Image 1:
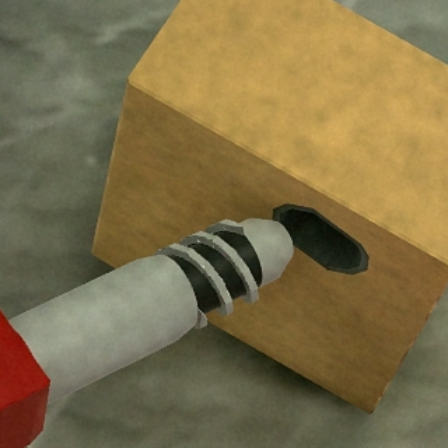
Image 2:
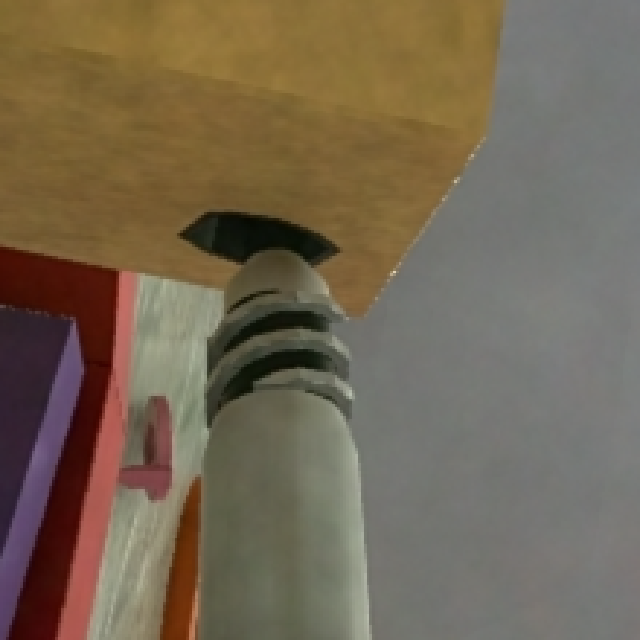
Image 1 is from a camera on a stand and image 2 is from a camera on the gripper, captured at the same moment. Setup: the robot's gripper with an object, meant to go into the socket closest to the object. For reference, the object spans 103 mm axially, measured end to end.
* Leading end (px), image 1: x=282, y=239
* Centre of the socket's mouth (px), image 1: x=320, y=239
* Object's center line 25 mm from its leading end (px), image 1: x=155, y=300
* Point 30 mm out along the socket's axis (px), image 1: x=232, y=384
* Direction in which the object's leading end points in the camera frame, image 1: [0.79, -0.38, 0.48]
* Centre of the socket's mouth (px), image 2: x=258, y=242
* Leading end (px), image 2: x=275, y=270
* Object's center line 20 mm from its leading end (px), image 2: x=278, y=421
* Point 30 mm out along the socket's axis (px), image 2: x=205, y=516
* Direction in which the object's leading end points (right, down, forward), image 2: [-0.02, -0.69, 0.72]
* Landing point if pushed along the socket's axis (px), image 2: x=282, y=232
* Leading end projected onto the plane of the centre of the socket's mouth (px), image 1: x=294, y=219
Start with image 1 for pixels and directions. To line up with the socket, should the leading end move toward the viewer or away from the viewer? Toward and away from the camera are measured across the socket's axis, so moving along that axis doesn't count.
Away
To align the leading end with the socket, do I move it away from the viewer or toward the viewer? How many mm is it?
1.8 mm away
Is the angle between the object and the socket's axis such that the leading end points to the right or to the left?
Right
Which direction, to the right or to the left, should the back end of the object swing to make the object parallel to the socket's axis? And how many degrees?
29° right
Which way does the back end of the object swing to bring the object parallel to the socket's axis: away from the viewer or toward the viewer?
Away
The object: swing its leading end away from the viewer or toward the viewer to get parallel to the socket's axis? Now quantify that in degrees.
6° toward
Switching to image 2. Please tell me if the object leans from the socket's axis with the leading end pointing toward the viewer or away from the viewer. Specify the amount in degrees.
28° away
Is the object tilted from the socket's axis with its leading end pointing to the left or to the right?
Left
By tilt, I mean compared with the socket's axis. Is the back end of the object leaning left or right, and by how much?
Right, 8°
